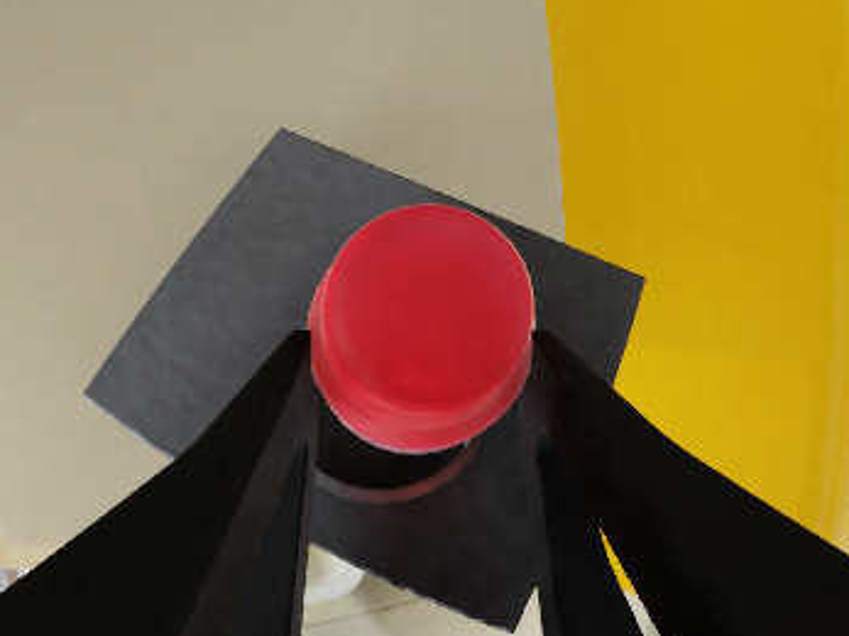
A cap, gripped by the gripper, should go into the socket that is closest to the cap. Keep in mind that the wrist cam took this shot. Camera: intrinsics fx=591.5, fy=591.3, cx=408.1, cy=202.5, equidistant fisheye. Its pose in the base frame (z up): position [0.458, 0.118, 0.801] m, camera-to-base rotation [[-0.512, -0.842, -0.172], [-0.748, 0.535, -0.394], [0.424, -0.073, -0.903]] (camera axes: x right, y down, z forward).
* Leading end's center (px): [416, 352]
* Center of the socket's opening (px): [382, 386]
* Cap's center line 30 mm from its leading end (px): [427, 301]
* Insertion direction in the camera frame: [-0.03, 0.57, 0.82]
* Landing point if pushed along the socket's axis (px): [415, 359]
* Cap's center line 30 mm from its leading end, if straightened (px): [427, 269]

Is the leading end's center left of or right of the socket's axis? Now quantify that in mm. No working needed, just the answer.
Right, 6 mm

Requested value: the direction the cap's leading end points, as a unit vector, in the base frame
[-0.51, -0.09, -0.85]

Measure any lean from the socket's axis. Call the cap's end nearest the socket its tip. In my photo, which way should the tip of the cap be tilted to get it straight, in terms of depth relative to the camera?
Toward the camera

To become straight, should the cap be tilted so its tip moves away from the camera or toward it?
It should be tilted so its tip moves toward the camera.

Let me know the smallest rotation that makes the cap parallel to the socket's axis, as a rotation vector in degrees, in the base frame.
[4, 6, -3]

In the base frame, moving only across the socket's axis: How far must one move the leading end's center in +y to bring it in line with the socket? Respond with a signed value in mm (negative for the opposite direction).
+8

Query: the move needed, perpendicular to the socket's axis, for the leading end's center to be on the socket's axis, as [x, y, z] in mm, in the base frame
[0.0, 7.7, 0.0]

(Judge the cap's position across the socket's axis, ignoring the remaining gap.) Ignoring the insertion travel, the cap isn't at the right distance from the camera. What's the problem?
It's too far from the camera.

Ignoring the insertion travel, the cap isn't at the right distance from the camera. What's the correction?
Bring it closer to the camera.
